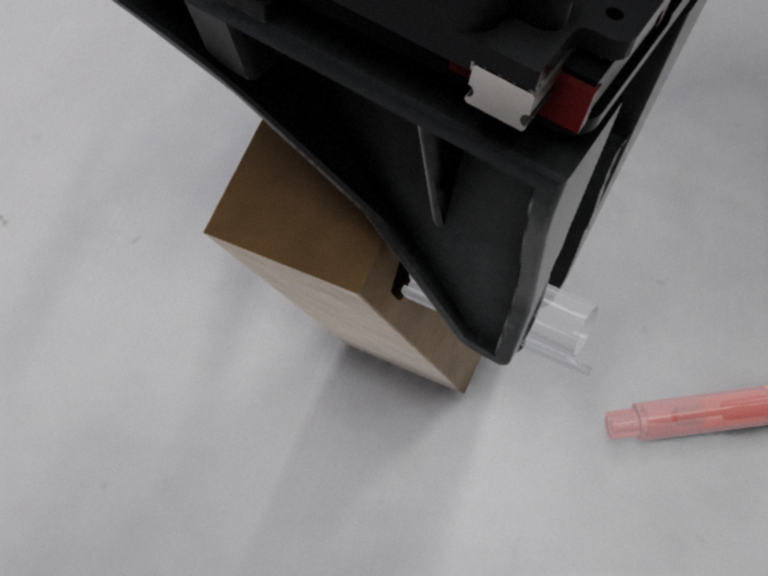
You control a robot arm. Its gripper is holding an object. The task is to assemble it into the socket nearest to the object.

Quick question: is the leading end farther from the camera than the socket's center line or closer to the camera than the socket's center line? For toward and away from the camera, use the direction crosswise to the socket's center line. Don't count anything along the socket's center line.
Farther
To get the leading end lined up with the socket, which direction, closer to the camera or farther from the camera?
Closer
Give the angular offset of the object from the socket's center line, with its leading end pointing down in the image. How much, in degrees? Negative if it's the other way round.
-4
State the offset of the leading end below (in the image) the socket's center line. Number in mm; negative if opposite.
0.5
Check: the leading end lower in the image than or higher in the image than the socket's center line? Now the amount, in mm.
Lower, 0.5 mm
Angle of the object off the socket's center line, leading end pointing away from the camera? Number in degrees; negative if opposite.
-3
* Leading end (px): [418, 264]
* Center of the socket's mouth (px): [413, 259]
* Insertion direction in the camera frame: [-0.85, -0.33, 0.41]
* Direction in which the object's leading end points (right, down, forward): [-0.85, -0.40, 0.36]
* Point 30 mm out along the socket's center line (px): [537, 306]
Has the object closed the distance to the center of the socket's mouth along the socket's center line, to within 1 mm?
Yes
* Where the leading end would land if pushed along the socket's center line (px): [415, 263]
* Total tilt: 5°
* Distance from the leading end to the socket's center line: 2.0 mm
